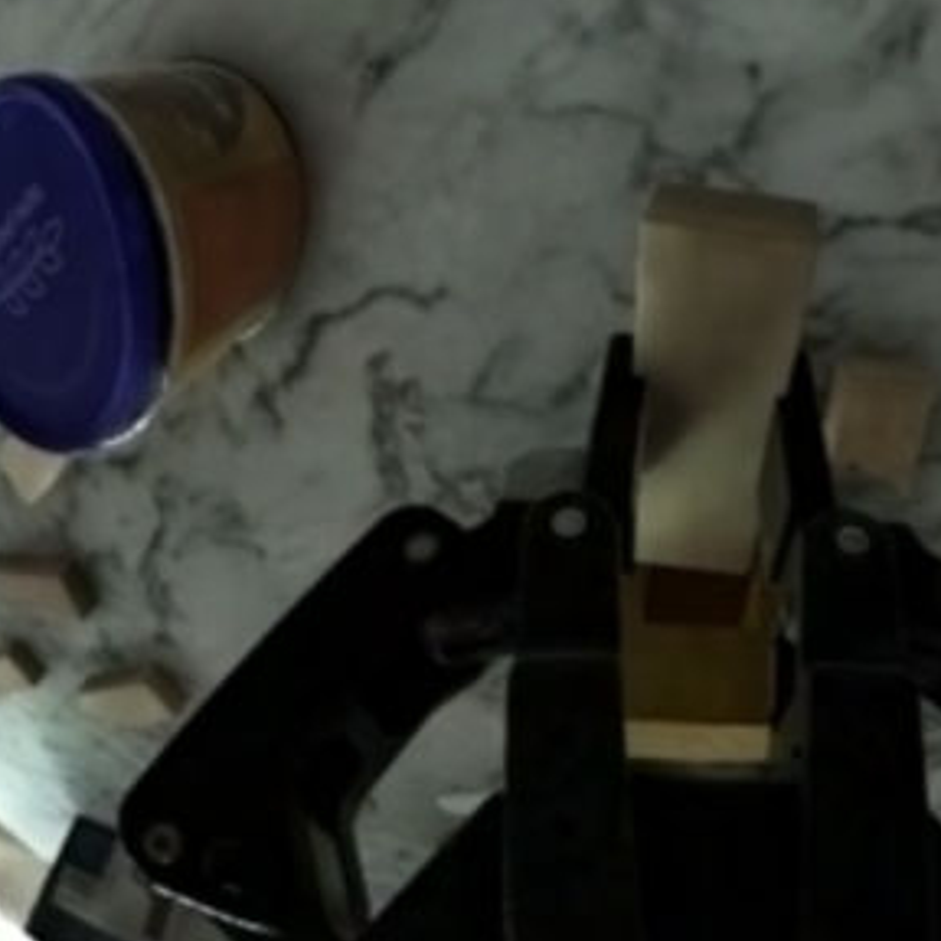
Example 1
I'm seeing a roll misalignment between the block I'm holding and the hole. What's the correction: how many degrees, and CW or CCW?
5° CCW

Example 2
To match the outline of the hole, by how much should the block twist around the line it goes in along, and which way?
Anticlockwise, 5°.

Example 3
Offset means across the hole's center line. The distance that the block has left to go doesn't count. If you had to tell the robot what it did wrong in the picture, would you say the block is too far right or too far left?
I'd say it's too far left.

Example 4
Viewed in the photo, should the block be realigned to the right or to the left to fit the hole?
Right

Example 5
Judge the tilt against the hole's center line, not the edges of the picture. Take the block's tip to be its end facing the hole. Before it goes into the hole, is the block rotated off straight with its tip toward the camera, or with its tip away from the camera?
It's rotated with its tip toward the camera.

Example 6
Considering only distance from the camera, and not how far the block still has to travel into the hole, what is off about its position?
It is too far from the camera

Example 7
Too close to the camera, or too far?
Too far.

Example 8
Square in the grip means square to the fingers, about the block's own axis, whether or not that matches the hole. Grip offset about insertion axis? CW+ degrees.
+5°

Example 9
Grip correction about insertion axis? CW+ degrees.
-5°

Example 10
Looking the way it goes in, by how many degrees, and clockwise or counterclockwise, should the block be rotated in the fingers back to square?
It should be rotated 5° counterclockwise back to square.
